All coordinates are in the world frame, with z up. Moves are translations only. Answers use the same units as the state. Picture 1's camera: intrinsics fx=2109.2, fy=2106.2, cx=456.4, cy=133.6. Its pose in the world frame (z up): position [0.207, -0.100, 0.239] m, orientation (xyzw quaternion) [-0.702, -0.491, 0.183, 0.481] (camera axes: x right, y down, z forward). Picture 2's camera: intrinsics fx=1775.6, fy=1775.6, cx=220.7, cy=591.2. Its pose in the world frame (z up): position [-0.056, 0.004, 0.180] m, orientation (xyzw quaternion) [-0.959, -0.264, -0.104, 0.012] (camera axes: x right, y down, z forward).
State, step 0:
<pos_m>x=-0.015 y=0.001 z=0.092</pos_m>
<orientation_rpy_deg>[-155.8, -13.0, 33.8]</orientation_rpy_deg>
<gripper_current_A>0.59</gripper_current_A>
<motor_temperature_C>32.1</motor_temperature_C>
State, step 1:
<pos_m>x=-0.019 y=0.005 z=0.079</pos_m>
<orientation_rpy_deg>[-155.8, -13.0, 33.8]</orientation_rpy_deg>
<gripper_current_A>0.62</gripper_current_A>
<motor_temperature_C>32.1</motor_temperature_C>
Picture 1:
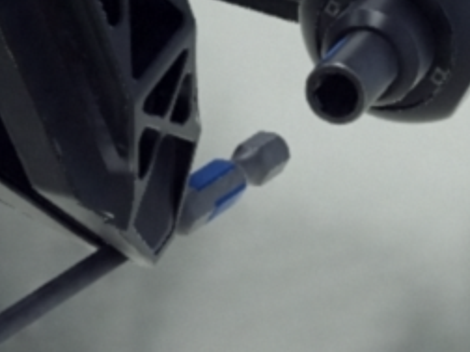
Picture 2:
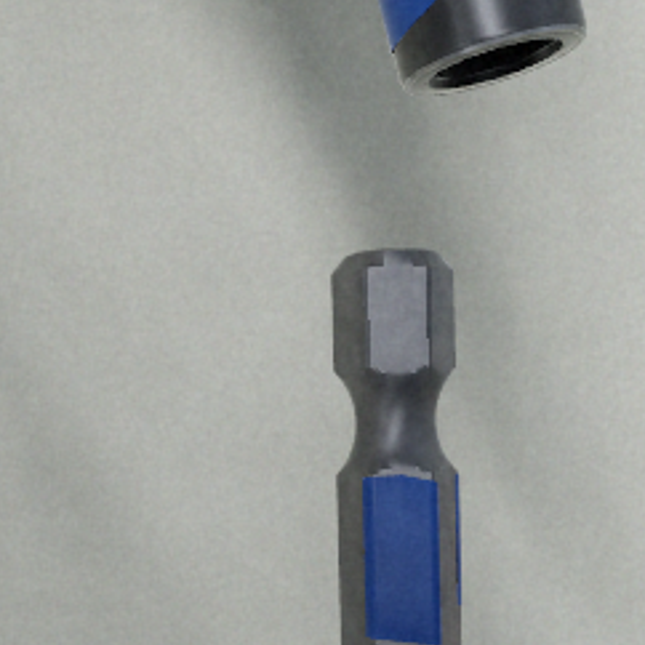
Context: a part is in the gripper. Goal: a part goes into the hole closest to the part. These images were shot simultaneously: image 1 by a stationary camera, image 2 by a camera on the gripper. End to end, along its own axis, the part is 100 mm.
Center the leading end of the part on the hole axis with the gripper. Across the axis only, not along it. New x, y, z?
x=-0.015 y=0.009 z=0.087
